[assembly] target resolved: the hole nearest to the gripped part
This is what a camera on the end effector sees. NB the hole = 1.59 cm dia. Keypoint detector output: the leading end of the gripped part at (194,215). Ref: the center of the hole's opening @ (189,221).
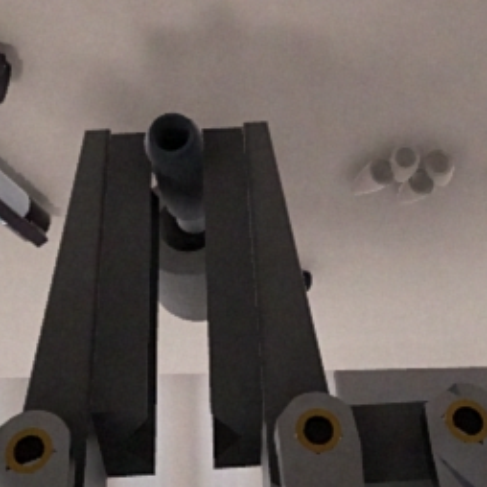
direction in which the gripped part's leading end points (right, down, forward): [0.01, 0.41, 0.91]
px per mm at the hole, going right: 4.0
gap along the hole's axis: 0.022 m
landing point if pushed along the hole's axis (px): (203,254)
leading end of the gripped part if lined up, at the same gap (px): (179,180)

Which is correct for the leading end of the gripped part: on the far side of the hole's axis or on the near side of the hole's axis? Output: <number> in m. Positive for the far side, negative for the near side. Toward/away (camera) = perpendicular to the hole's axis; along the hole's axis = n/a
-0.010

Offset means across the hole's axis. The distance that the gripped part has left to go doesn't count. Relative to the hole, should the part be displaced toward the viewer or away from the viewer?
Away from the viewer

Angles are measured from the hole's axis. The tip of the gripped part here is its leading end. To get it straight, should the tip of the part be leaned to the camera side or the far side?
Lean it 9° to the camera side.

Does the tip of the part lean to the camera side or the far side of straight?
It leans to the far side, by 9°.

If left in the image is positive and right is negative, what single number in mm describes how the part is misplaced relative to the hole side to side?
-2 mm

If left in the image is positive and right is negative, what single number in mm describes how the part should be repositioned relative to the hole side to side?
+2 mm
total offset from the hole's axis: 0.010 m
